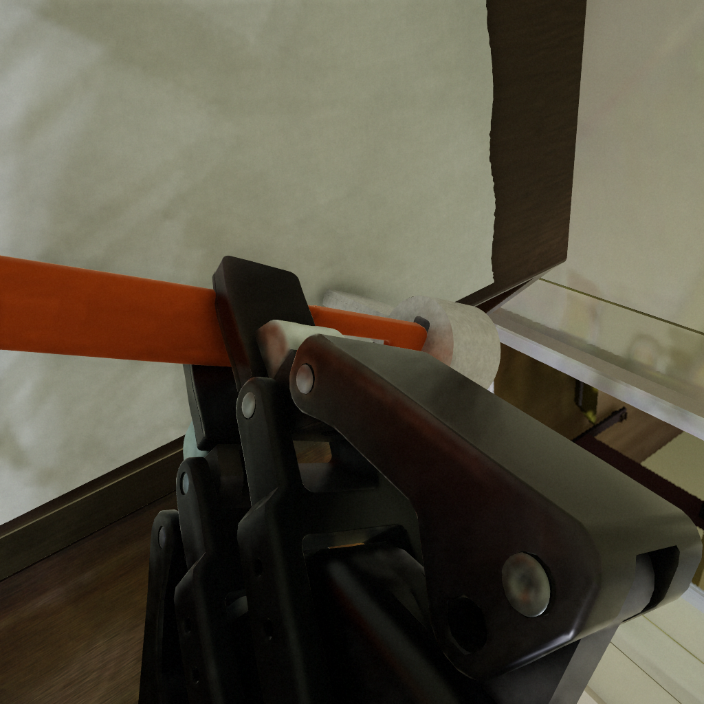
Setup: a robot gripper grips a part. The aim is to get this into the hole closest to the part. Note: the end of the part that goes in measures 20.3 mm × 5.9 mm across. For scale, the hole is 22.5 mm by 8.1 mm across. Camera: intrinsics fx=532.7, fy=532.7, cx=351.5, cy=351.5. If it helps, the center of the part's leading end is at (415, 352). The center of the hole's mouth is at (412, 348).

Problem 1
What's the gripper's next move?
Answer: Swing the part's rear end 3 deg farther from the camera, pivoting on its leading end. Twist it 5 deg counterclockwise, as seen from its rear end. Move the part 1.3 mm up in the image and 2.6 mm farther from the camera. Then push it straight in.

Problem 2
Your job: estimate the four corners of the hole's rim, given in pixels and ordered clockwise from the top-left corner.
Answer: (416, 314), (431, 322), (409, 382), (395, 373)

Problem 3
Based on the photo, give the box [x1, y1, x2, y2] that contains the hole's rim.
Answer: [395, 314, 431, 382]

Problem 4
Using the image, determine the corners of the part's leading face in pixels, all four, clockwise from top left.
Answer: (420, 324), (431, 332), (410, 379), (399, 371)

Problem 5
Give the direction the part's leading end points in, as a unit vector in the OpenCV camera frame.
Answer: [0.75, 0.07, 0.65]

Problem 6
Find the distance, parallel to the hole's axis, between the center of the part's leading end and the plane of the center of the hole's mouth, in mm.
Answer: 1.2 mm

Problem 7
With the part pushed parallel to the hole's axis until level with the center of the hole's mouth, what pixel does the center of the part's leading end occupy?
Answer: (417, 352)
